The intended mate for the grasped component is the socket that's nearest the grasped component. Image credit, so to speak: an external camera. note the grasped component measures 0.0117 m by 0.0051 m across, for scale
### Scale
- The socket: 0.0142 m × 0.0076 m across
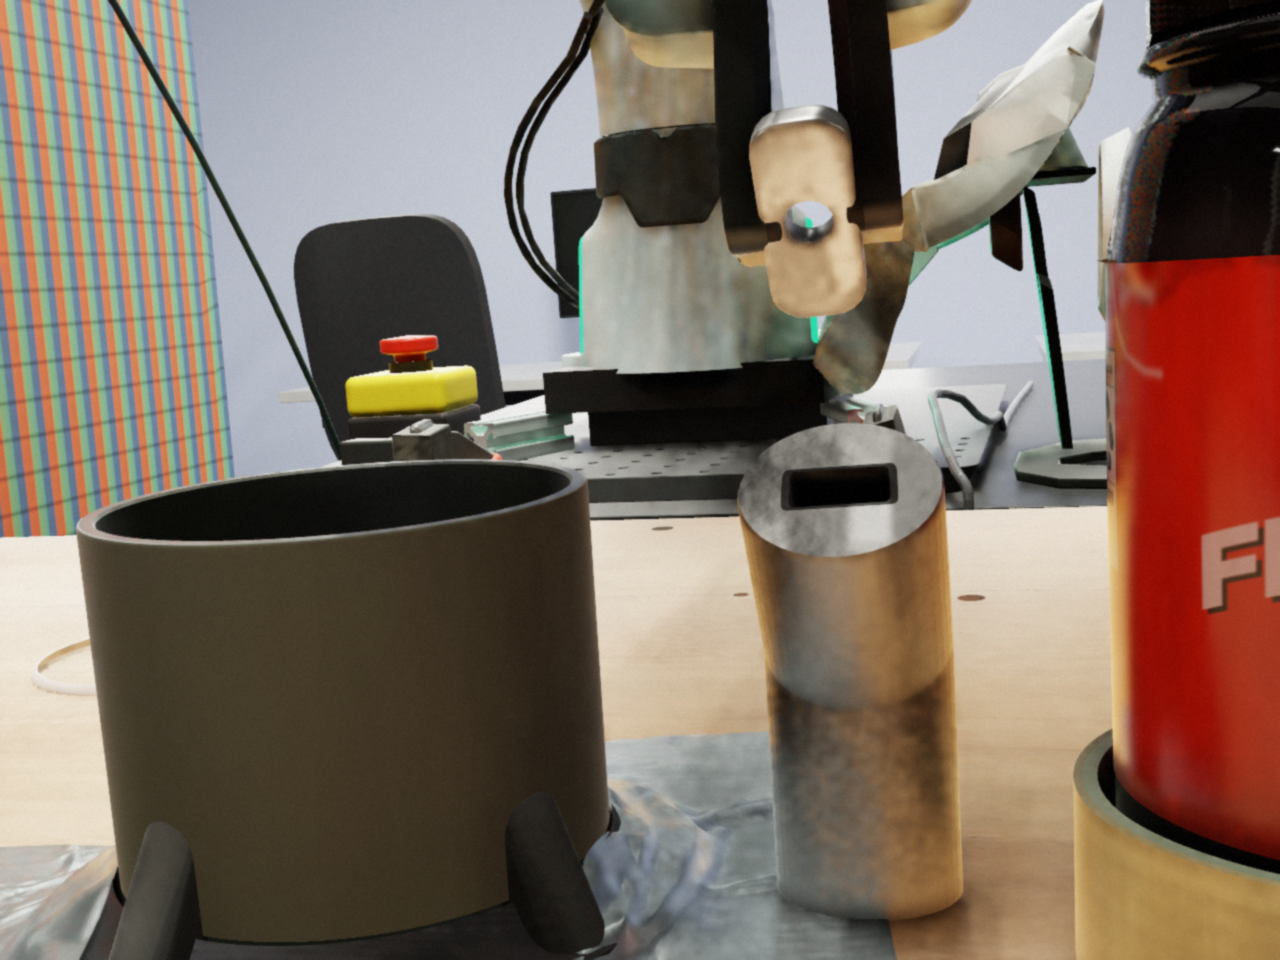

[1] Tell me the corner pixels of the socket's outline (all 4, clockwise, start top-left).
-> (789, 472), (889, 465), (890, 501), (788, 507)

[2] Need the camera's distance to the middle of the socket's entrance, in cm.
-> 20.7 cm

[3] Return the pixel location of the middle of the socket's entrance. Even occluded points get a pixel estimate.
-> (839, 486)

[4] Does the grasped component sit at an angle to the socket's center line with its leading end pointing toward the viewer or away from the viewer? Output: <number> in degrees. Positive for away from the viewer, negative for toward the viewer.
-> -6

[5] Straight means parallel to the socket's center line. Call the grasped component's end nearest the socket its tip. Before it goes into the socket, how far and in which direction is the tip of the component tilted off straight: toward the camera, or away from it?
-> 6° toward the camera

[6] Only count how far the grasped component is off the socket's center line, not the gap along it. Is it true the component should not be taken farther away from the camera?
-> No

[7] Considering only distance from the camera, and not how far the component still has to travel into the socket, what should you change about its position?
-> Move it farther from the camera

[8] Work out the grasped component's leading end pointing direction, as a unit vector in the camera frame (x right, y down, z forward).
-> [0.19, 0.82, 0.54]

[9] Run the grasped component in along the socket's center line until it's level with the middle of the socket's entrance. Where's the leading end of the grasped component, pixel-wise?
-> (845, 506)

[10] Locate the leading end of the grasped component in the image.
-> (822, 308)

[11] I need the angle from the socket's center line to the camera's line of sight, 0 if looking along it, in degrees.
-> 49

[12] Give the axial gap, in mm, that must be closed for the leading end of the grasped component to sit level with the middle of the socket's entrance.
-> 33.4 mm

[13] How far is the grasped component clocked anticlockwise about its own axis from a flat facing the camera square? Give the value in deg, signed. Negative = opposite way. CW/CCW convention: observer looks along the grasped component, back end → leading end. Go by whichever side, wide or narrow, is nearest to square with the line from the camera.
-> -6
